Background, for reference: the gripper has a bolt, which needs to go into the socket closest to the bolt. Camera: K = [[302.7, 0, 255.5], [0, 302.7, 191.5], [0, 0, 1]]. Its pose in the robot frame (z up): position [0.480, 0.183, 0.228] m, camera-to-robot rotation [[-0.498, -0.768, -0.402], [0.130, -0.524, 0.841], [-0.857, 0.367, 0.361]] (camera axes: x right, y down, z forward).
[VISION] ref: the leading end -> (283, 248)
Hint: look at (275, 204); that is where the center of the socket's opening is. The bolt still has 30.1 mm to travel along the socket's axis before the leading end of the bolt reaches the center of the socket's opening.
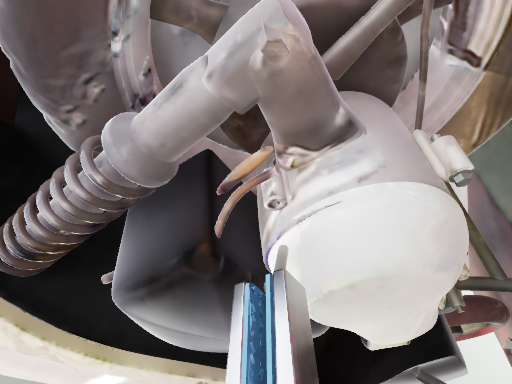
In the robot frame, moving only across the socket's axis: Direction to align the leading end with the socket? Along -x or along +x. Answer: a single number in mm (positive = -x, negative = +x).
-0.7

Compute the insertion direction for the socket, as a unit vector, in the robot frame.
[0.41, 0.91, 0.00]

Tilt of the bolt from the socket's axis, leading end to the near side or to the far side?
far side

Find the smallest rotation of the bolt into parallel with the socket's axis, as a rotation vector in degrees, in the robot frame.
[-2, 1, -34]

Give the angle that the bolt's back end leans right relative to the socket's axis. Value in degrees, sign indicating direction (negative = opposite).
-10

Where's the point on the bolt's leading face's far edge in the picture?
(283, 253)

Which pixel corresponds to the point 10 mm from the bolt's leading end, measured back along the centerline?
(281, 258)

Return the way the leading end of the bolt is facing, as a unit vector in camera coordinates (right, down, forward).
[0.18, -0.37, 0.91]

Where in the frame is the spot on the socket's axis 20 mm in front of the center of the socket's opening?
(280, 232)

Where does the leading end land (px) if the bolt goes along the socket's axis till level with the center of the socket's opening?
(276, 205)
